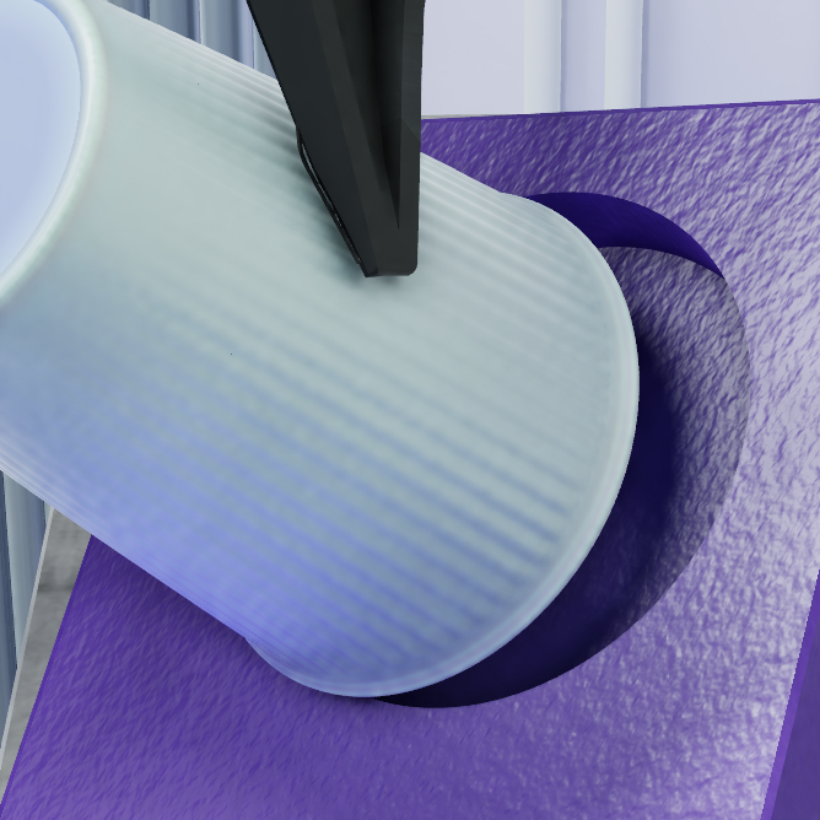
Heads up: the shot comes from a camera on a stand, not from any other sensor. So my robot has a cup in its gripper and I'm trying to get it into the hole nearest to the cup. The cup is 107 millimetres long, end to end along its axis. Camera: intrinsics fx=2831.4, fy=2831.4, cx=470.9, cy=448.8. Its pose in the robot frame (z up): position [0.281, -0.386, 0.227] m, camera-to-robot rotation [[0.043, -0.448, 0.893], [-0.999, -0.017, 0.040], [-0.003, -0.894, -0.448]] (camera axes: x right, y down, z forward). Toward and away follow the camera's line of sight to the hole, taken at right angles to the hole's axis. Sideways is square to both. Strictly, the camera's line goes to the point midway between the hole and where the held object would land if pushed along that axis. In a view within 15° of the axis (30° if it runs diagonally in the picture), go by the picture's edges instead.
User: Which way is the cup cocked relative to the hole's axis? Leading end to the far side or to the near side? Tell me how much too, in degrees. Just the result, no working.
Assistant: 0°
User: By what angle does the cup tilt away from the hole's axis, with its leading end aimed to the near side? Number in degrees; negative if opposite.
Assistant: 0
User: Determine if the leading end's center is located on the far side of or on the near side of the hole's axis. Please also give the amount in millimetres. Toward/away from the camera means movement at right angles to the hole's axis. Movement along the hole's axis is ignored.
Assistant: Far side, 6 mm
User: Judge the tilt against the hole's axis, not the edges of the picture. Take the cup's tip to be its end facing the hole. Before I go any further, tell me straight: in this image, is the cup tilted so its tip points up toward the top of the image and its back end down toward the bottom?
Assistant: Yes
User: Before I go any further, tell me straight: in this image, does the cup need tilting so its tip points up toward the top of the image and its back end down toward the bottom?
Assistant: No
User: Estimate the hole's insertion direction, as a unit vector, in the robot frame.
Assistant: [0.50, -0.47, -0.73]
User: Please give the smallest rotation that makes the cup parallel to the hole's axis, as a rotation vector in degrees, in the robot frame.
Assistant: [6, 4, 1]
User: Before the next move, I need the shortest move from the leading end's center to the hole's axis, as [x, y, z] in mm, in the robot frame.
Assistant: [-2.0, -8.9, 4.3]
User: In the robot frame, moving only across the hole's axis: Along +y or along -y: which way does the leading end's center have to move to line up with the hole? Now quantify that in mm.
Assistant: -y, 9 mm
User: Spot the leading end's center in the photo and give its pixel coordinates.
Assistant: [417, 441]
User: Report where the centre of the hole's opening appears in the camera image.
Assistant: [492, 440]
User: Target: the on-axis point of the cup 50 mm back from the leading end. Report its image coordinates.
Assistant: [214, 321]
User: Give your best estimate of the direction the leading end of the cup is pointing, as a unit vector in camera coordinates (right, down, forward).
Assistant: [0.57, 0.35, 0.74]
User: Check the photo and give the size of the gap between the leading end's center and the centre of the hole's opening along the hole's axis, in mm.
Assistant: 6 mm
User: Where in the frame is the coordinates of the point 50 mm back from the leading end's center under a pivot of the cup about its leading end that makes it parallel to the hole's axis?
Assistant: [242, 289]
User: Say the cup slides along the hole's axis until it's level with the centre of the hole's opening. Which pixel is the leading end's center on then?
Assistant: [436, 458]
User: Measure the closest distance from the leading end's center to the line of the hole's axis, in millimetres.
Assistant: 10 mm
